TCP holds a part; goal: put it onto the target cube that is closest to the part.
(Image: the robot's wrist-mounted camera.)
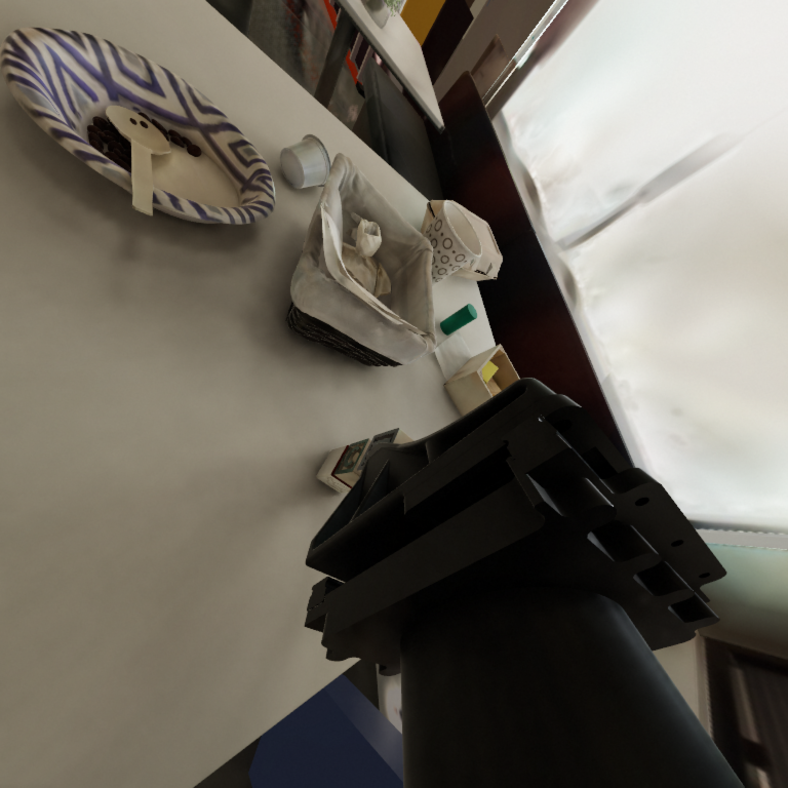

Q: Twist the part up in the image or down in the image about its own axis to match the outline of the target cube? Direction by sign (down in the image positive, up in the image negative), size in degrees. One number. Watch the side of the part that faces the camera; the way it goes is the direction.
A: 1
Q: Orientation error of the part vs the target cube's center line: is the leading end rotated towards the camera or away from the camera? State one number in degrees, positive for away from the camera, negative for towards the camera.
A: 1
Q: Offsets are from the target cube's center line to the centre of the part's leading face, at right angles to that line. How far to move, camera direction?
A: 2.4 mm away from the camera.
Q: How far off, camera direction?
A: 2.4 mm too close to the camera.
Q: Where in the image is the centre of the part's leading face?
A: [380, 463]
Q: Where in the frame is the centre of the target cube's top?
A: [375, 464]
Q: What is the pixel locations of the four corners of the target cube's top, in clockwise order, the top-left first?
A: [369, 437], [395, 458], [382, 493], [351, 471]
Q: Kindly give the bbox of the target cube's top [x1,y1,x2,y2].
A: [351, 437, 395, 493]
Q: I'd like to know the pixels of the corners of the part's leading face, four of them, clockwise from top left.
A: [374, 435], [402, 457], [388, 493], [356, 470]
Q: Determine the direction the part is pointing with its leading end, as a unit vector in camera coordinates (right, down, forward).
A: [-0.61, 0.33, 0.72]
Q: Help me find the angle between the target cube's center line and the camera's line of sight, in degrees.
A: 35°
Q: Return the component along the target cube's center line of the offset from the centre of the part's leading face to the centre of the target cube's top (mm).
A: 10.4 mm
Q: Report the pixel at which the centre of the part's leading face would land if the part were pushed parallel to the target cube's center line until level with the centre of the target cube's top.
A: [372, 465]
